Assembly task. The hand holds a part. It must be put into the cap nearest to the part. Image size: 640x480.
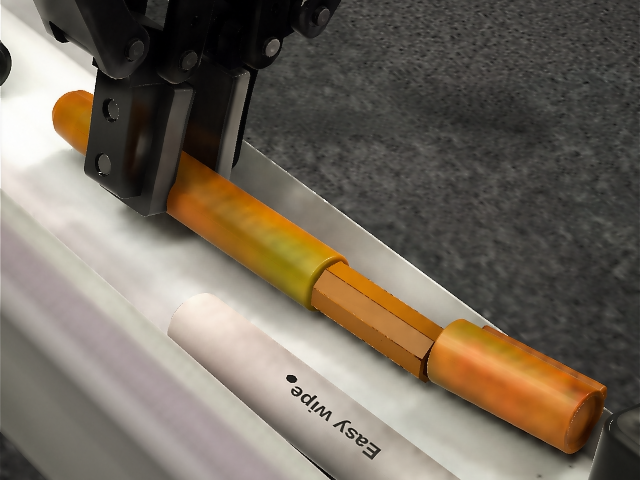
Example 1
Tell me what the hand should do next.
Tilt the part's back end 4.9 deg toward the bottom of the picture, pivoting on its leading end. Shift the part 2.7 mm toward the top of the picture and 2.0 mm nearer to the camera. Then slide it straight in.
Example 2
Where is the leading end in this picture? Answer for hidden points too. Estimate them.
[438, 358]
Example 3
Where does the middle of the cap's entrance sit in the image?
[447, 350]
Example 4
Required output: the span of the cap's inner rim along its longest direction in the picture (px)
63 px
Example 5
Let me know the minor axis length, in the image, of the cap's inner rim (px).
28 px
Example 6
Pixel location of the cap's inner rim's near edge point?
[435, 343]
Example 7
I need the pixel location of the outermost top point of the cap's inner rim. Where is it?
[463, 322]
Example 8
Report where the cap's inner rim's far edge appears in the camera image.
[460, 357]
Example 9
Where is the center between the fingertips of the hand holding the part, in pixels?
[160, 190]
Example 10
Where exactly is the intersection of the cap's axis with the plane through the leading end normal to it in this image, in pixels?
[440, 346]
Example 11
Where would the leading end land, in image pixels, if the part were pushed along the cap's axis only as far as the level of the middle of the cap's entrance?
[445, 362]
